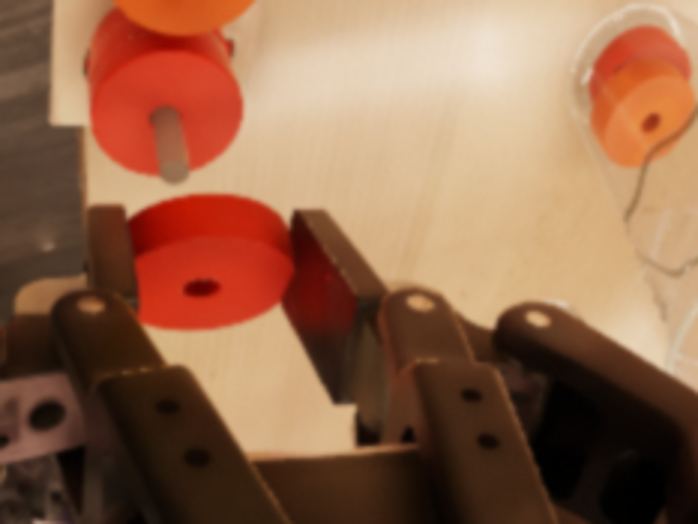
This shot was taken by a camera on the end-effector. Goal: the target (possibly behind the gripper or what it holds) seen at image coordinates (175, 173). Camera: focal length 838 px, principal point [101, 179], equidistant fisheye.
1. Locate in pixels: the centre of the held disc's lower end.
[199, 245]

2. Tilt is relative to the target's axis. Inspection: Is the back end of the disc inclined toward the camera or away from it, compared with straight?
The back end is inclined 13° away from the camera.

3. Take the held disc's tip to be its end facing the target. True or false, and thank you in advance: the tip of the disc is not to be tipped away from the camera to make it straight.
False

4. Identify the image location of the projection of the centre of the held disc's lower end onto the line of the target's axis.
[186, 238]

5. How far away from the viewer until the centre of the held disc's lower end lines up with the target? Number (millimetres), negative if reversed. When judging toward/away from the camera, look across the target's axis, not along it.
-3

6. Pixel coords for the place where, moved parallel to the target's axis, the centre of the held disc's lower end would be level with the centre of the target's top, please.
[187, 181]

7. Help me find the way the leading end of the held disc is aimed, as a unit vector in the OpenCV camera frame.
[-0.03, -0.79, 0.61]

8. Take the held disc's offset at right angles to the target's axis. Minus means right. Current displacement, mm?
-2 mm

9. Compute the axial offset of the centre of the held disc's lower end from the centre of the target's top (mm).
21

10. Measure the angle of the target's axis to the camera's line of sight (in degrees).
39

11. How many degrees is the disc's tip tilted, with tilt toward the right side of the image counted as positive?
3°

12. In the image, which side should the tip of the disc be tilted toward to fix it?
Left

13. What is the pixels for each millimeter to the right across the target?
4.6

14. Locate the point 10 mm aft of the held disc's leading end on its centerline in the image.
[204, 288]

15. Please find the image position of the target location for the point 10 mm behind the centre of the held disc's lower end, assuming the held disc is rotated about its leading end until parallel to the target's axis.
[205, 281]
